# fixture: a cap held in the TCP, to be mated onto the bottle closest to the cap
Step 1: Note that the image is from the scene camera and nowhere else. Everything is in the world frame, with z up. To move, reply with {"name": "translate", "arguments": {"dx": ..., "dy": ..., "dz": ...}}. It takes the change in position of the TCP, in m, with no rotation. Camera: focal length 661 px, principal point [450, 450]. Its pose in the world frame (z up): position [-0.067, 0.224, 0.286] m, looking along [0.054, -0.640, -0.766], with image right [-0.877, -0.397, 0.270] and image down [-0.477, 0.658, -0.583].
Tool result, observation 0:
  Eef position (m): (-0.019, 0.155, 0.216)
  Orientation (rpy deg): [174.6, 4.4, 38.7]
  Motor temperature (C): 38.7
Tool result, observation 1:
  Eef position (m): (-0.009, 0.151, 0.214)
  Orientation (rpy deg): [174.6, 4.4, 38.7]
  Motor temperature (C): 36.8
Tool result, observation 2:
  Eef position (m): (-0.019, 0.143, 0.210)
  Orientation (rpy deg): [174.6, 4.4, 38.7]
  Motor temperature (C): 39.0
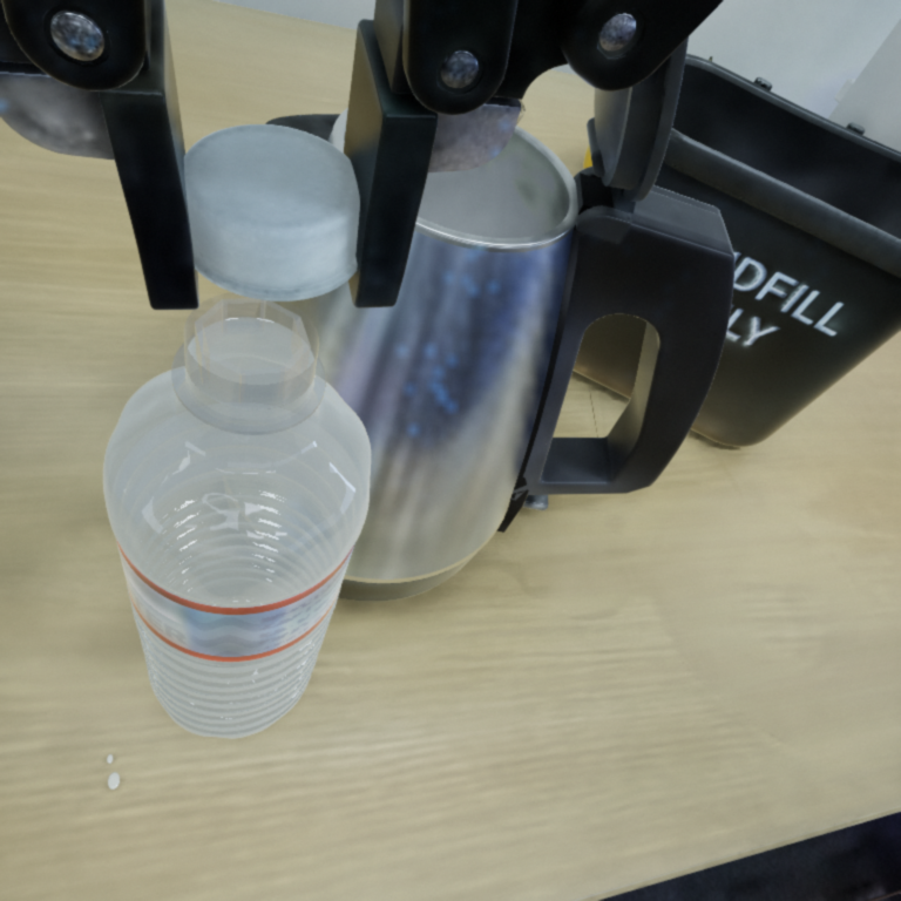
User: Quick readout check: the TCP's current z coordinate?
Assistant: 0.210 m
